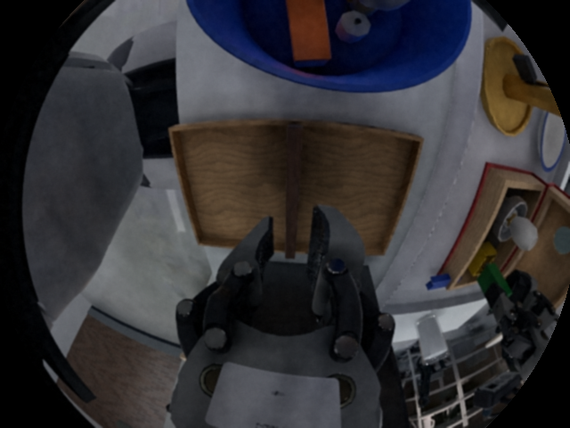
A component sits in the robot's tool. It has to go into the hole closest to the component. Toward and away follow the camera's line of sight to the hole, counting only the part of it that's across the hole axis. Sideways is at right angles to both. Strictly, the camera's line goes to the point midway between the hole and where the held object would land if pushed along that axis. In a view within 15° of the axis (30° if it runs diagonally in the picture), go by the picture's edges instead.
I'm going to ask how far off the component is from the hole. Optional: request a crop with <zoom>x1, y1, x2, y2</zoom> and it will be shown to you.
<zoom>420, 240, 520, 340</zoom>
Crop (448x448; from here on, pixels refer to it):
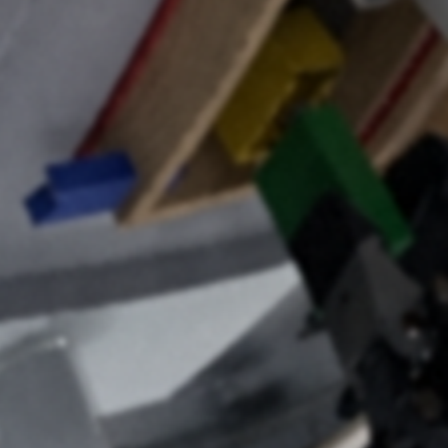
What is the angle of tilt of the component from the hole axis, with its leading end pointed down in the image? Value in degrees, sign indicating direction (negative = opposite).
-1
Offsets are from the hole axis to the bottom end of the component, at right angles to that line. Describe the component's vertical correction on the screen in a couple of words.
Move it up
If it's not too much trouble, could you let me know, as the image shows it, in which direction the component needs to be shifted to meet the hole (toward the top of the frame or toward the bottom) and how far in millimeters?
Toward the top of the frame, 3.3 mm
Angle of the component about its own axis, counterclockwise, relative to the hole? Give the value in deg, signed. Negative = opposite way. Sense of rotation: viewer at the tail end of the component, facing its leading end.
0
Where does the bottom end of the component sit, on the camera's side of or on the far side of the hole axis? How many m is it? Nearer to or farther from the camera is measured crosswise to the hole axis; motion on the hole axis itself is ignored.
Can't tell exactly from this view: somewhere between 0.0040 m to the camera's side and 0.0110 m to the far side. I'd look again from closer, or from another side.
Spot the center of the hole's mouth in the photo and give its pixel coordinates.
(292, 113)
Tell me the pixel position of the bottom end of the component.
(285, 121)
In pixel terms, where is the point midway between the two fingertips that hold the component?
(333, 208)
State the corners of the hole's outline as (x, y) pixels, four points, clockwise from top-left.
(298, 77), (340, 67), (286, 145), (244, 157)
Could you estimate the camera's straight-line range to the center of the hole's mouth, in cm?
31.1 cm
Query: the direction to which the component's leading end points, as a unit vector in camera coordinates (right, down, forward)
[0.10, -0.58, 0.81]
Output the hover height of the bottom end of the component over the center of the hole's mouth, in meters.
0.0009 m
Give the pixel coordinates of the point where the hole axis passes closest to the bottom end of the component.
(294, 115)
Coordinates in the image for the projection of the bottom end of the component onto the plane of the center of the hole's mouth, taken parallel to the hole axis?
(284, 119)
